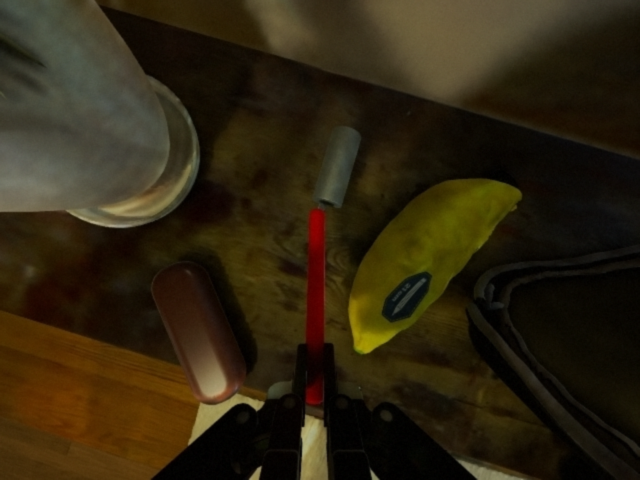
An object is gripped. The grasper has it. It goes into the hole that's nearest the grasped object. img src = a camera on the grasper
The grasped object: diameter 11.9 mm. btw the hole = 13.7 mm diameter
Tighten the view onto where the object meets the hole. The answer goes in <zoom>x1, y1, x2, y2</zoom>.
<zoom>260, 170, 360, 270</zoom>
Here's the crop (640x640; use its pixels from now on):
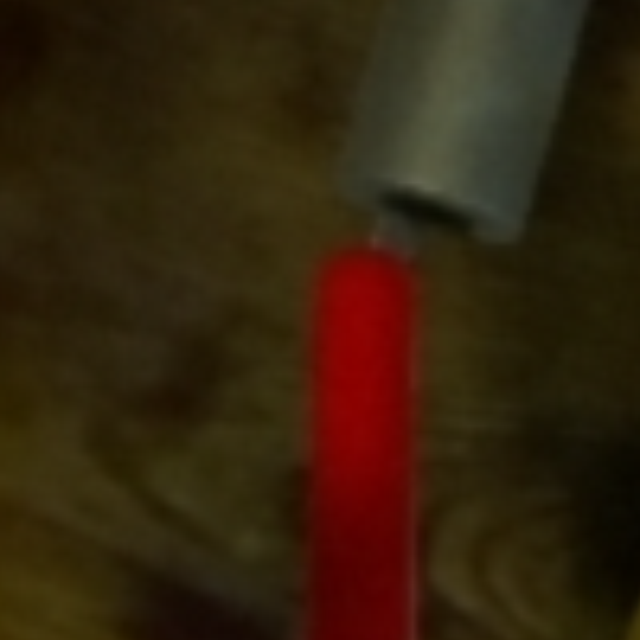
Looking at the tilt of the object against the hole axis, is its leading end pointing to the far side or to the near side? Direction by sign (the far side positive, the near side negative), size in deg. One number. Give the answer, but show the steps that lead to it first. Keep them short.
If it were straight, the object would be seen about 80° from end-on
It's seen about 63° from end-on
Its tail end leans 80 - 63 = 17° to the near side, so its leading end points to the far side
So: 17
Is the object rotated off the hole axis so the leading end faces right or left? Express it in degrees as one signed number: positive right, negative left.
-14
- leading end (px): (366, 262)
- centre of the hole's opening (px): (426, 211)
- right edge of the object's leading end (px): (411, 266)
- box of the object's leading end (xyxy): [321, 241, 412, 282]
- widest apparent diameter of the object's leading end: 91 px
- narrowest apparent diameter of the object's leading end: 41 px
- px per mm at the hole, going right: 7.7
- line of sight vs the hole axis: 78°
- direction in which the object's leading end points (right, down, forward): [0.01, -0.94, 0.33]
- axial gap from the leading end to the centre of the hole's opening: 10.0 mm
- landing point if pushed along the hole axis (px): (389, 185)
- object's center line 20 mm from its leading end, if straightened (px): (320, 418)
